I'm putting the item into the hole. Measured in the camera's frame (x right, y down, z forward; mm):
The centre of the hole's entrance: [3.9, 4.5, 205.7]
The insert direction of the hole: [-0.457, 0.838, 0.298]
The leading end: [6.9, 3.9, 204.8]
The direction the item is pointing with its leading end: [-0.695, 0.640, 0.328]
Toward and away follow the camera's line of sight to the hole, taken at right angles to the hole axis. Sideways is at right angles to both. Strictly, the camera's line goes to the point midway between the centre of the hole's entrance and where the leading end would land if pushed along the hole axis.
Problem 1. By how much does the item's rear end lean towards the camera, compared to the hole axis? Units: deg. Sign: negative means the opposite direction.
+2.2
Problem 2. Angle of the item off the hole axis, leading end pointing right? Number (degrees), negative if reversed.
-17.8
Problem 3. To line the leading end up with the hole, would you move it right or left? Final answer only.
left
